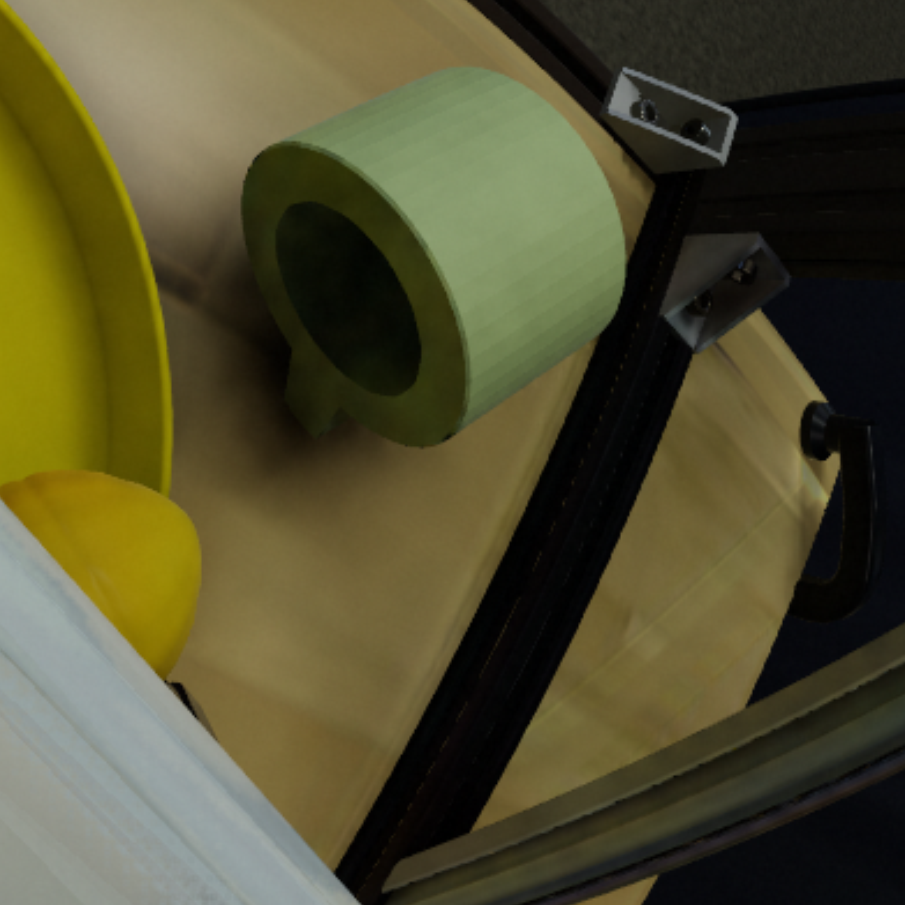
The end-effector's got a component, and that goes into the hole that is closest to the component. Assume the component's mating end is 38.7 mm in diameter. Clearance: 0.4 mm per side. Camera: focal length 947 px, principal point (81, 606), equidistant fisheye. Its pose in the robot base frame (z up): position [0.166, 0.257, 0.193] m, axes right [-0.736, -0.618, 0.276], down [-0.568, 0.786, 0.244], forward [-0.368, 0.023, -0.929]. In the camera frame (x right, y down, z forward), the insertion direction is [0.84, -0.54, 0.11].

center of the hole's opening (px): (344, 301)
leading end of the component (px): (189, 521)
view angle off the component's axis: 80 degrees
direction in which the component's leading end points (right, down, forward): [0.85, -0.53, 0.03]
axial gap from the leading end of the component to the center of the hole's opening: 51.4 mm
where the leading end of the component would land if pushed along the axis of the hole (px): (441, 360)
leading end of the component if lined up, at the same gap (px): (107, 441)
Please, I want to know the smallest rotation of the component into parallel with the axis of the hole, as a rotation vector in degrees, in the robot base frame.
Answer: [4, -1, 0]
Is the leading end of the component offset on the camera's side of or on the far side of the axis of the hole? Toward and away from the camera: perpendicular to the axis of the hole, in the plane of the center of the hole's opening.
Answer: camera's side
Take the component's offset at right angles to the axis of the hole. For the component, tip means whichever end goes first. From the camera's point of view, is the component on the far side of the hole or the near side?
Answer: The near side
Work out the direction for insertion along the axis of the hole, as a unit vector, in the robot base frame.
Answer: [-0.35, -0.94, 0.00]
